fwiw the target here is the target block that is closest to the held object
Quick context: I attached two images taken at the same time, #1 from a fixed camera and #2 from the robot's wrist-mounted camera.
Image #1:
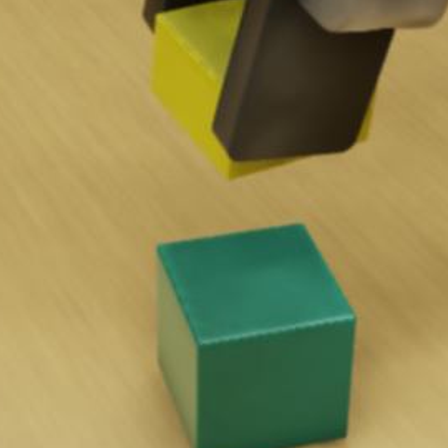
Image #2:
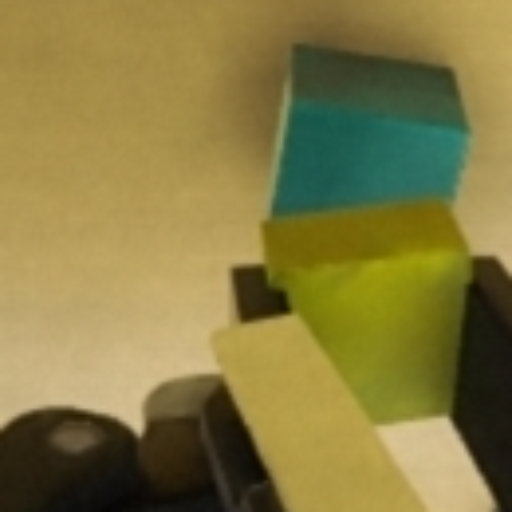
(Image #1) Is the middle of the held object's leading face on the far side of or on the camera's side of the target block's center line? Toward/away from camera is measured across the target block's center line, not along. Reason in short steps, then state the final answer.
Image #1: leading end at (258, 116), target block at (253, 278)
Image #2: leading end at (358, 289), target block at (365, 194)
Let g be the gap along the axis, d the offset away from image #1's camera, and s the offset to the right in image #1
s ≈ 0.0 mm
In image #1 it looks 26.1 mm out along the axis: 0.8 g + 0.6 d = 26.1
In image #2 it looks -1.9 mm across the axis (right is positive): -0.85 d + 0.53 s = -1.9
Solving: g = 30.9 mm, d = 2.2 mm
=> Far side
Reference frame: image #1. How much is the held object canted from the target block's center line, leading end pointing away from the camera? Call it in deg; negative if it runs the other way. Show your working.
If it were straight, the held object would be seen about 60° from end-on
It's seen about 54° from end-on
Its rear end leans 60 - 54 = 6° towards the camera, so its leading end points away from the camera
=> 6
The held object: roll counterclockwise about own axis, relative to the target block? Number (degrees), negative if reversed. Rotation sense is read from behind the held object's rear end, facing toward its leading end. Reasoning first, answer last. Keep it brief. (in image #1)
Across its leading end, its midline runs from (186, 135) to (326, 98)
Matched to the target block, that would run from (179, 123) to (334, 109)
So it's rolled about 14° counterclockwise
=> 14
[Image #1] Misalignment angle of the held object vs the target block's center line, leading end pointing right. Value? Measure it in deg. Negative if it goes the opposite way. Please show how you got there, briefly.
Leading end at (258, 116)
10 mm back along its center line: (265, 65)
If it were straight, that would be at (260, 61)
The difference has a component of 5.0 px right
At about 6.4 px/mm, that's 5.0 / 6.4 = 0.8 mm
Its rear end leans asin(0.8 / 10) = 5° that way, so its leading end points left
=> -5
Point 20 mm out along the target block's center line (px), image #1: (256, 180)
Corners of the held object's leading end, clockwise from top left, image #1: (149, 90), (285, 57), (369, 142), (227, 183)
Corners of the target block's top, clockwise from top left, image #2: (289, 101), (473, 130), (436, 280), (262, 254)
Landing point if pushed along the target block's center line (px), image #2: (353, 188)
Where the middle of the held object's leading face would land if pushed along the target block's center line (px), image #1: (253, 271)
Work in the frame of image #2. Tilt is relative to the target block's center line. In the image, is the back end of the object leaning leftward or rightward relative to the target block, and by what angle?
Rightward, 8°
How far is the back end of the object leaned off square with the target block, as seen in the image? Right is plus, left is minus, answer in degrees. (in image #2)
8°
